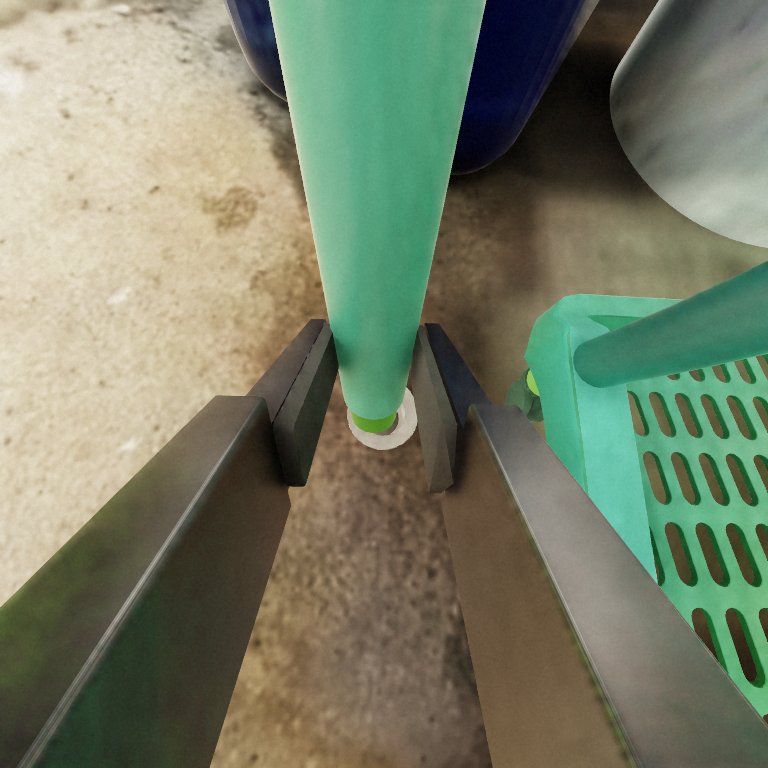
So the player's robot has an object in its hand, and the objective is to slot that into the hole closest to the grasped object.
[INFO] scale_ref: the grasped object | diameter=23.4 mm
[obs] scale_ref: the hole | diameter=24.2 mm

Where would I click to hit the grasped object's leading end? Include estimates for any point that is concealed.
(373,412)
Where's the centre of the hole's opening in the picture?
(383,413)
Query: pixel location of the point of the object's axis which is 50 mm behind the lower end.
(374,336)
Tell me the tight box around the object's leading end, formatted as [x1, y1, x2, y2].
[351, 392, 396, 434]
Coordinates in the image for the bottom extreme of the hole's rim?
(383,435)
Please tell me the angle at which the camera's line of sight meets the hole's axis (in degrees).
6 degrees
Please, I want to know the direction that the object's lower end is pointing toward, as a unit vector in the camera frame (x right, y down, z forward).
[-0.04, 0.52, 0.85]
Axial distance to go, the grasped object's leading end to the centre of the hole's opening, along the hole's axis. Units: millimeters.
Can't tell exactly from nearly end-on: probably 15 to 31 mm. A side view would help.
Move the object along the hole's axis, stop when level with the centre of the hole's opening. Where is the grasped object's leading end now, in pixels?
(373,417)
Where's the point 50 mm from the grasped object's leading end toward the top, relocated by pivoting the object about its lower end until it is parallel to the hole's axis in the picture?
(373,394)
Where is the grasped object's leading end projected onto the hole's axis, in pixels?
(385,407)
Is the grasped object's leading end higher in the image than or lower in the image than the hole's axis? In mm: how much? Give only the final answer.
lower, 2.4 mm
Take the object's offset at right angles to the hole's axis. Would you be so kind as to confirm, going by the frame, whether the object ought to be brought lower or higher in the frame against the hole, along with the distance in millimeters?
Higher, 2.4 mm
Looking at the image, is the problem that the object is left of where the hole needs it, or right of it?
It's left of it.
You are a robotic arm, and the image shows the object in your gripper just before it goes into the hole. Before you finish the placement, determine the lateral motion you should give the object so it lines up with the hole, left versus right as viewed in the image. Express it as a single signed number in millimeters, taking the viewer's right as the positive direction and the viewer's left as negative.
+5.0 mm
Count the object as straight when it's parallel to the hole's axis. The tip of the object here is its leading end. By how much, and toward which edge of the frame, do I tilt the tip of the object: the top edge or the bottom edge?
20° toward the top edge
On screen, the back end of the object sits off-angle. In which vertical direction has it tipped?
Up
